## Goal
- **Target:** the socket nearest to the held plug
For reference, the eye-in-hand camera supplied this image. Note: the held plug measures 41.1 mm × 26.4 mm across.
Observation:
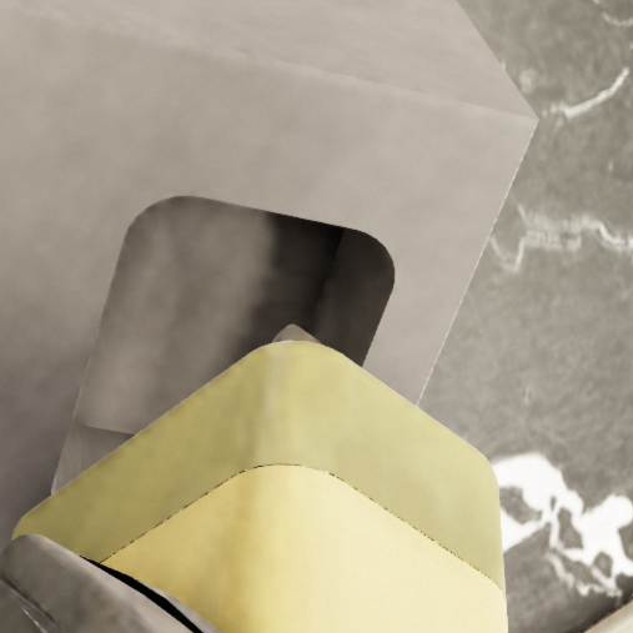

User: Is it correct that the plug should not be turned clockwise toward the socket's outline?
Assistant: Yes
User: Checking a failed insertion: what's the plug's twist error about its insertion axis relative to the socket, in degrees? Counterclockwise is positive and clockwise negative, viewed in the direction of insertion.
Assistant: -25°
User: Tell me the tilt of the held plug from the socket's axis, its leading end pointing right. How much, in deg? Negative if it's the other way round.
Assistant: 13
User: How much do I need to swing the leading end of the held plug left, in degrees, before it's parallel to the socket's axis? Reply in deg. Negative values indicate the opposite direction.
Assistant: 13
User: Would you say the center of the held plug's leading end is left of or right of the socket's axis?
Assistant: right
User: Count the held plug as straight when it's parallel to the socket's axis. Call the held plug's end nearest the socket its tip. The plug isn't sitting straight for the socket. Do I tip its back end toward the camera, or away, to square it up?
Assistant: Toward
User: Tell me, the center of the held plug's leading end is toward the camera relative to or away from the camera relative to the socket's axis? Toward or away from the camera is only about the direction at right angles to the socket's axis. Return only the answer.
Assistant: toward
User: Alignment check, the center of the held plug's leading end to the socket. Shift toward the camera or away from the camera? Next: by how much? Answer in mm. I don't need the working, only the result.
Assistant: 6 mm away
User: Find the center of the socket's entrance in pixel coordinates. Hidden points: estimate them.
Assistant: (217, 390)
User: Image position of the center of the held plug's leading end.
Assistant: (257, 367)
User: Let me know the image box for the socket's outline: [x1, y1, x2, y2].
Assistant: [40, 184, 412, 566]
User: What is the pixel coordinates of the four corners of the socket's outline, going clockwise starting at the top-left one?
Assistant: (139, 184), (412, 241), (282, 566), (40, 525)
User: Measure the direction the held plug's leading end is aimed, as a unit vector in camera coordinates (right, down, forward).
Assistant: [0.13, -0.67, 0.73]
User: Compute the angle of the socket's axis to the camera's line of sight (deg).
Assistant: 35
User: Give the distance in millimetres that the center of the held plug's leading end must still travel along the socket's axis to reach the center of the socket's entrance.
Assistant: 6 mm
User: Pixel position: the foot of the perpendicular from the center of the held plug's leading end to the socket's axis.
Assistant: (223, 426)
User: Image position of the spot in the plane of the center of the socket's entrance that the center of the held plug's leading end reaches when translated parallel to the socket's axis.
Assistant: (249, 333)
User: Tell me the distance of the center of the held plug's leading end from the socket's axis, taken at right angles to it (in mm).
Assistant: 8
